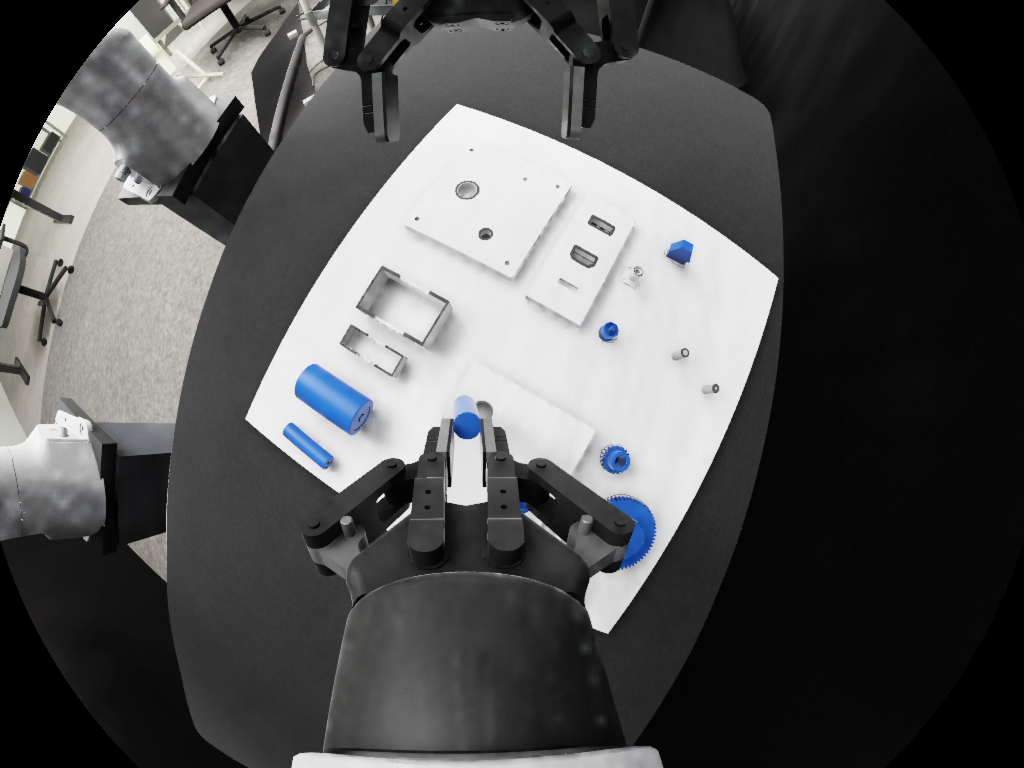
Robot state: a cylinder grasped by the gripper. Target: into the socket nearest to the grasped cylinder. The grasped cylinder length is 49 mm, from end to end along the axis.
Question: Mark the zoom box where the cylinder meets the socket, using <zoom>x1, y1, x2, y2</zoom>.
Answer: <zoom>430, 340, 530, 440</zoom>
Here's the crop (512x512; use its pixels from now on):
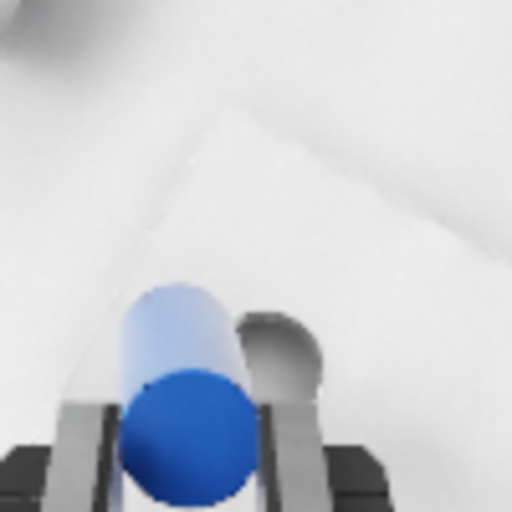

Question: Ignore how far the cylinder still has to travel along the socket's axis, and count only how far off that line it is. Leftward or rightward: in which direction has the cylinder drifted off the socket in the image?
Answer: Leftward

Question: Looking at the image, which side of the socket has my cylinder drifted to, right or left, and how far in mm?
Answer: Left, 10.5 mm

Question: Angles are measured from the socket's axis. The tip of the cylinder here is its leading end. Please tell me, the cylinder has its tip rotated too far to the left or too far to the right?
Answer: Too far to the left.

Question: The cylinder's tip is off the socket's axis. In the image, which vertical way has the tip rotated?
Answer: Up

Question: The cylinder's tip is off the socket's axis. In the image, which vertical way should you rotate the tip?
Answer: Down

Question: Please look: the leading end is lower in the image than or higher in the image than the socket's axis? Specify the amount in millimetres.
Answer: 3.5 mm higher

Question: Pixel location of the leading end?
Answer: (177, 341)

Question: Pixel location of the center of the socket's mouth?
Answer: (265, 369)

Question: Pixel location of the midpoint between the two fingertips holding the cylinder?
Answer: (189, 506)

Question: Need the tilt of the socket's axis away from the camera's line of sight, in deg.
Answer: 4

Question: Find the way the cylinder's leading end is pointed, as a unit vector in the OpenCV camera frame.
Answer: [-0.15, -0.16, 0.97]

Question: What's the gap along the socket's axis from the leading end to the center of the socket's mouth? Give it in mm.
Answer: Hard to tell from nearly end-on: roughly 10 to 38 mm. A look from the side would help.

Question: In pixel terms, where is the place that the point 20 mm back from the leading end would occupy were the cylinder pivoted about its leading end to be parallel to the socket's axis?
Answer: (158, 337)

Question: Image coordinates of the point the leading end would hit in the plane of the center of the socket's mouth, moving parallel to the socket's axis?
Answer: (193, 344)
